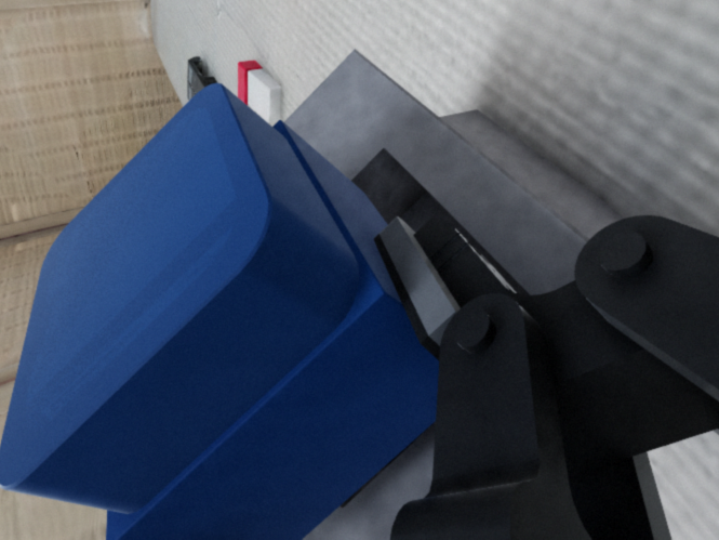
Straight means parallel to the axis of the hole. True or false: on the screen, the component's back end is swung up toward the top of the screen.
True
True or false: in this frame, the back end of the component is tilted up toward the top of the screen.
True
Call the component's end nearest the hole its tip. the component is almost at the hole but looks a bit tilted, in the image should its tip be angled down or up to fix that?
its tip should be angled up.
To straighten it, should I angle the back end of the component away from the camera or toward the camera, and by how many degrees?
Toward the camera, 10 degrees
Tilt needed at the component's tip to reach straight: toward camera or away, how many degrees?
Away, 10°
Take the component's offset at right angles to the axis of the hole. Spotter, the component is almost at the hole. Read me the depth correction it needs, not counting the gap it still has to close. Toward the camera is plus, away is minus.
+4 mm
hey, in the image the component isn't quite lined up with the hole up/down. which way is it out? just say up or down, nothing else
down
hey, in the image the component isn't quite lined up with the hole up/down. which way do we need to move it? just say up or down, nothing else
up
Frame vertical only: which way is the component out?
Toward the bottom
